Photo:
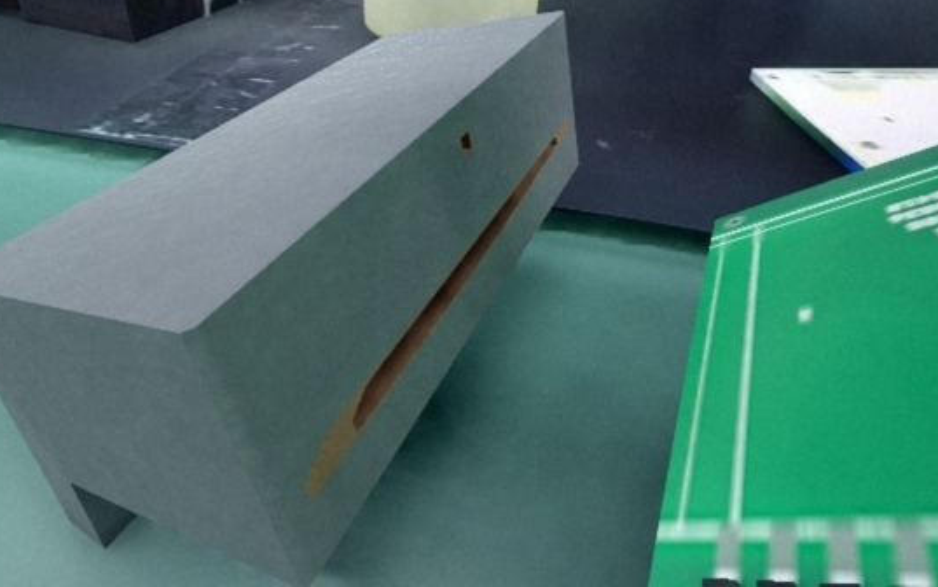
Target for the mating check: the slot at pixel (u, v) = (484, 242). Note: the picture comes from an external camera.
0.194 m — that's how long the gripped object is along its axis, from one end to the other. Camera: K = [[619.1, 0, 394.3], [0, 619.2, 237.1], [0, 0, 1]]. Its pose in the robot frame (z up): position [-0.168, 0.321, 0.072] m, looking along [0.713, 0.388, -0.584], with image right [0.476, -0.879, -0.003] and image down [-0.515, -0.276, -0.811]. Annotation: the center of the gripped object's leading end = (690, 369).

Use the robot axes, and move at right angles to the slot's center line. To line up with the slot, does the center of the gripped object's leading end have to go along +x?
yes
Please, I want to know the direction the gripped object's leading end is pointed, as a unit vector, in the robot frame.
[-0.01, 0.77, -0.64]
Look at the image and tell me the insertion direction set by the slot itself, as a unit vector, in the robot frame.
[0.00, 0.97, -0.26]
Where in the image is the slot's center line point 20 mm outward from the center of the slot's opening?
(611, 251)
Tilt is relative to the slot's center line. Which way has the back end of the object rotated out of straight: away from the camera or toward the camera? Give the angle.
Toward the camera, 15°
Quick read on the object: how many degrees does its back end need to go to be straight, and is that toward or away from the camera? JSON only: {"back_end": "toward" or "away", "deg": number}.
{"back_end": "away", "deg": 15}
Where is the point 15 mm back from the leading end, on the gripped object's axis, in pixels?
(814, 347)
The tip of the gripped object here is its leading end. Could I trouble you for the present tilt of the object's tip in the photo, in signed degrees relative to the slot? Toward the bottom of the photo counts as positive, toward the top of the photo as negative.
+20°
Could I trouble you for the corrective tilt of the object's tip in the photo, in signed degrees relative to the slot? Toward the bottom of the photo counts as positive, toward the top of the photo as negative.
-20°
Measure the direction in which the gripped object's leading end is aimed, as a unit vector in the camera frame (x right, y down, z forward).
[-0.68, 0.31, 0.66]
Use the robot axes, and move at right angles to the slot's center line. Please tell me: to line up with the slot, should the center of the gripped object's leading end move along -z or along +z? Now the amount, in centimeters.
+z, 1.27 cm
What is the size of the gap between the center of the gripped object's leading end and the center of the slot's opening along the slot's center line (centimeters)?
3.13 cm
